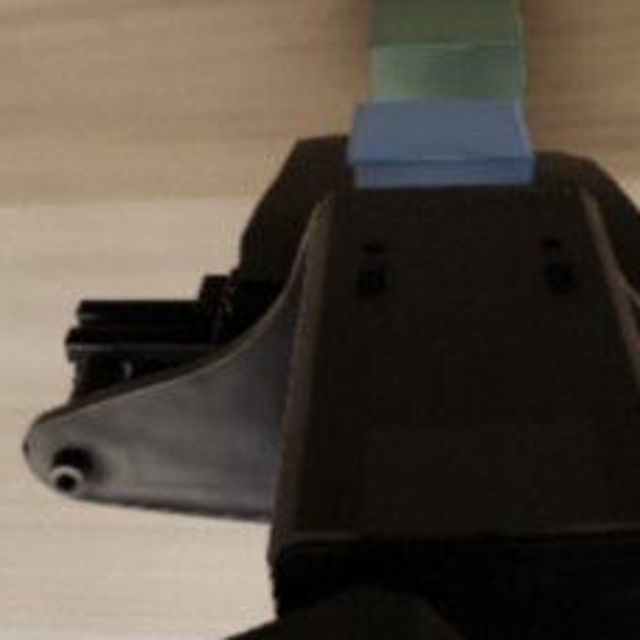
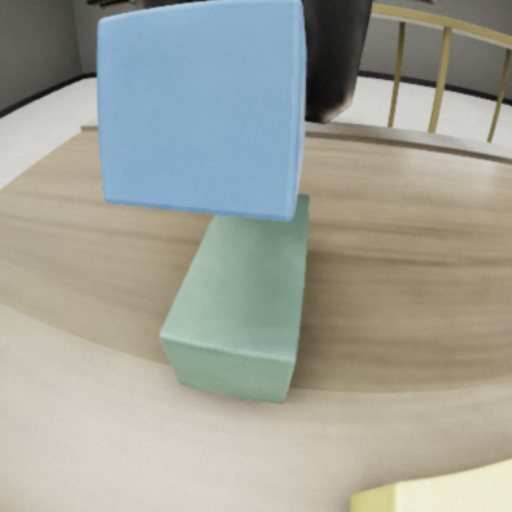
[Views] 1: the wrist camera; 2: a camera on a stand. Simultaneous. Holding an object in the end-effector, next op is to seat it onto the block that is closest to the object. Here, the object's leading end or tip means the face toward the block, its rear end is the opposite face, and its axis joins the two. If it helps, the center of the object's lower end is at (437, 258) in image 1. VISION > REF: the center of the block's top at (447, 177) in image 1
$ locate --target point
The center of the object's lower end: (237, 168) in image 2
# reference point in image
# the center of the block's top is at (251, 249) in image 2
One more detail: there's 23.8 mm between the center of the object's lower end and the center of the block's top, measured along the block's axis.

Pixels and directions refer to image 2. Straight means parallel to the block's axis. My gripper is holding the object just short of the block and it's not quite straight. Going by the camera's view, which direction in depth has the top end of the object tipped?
Away from the camera
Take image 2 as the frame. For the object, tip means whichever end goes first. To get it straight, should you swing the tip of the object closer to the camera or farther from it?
farther
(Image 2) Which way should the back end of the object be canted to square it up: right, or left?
It should be canted left.
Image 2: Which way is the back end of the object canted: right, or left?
It's canted right.
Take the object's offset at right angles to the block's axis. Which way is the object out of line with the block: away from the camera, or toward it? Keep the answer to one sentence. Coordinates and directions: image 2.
It is out of line away from the camera.
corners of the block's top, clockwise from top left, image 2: (226, 185), (310, 193), (297, 362), (155, 336)
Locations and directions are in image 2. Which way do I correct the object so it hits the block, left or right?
right
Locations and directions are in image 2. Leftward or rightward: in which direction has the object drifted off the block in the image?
Leftward
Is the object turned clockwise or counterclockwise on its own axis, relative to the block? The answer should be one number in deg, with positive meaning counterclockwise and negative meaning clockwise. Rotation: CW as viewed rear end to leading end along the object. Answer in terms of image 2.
-1
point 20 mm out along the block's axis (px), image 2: (251, 185)
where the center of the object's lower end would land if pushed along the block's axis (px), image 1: (431, 177)
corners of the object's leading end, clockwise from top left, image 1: (353, 100), (517, 97), (509, 394), (366, 397)
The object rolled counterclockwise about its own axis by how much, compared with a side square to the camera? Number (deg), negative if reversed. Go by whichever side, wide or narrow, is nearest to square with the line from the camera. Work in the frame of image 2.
-13
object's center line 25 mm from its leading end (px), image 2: (239, 56)
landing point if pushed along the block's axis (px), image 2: (240, 247)
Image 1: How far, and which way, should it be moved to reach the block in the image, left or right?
3.1 mm right
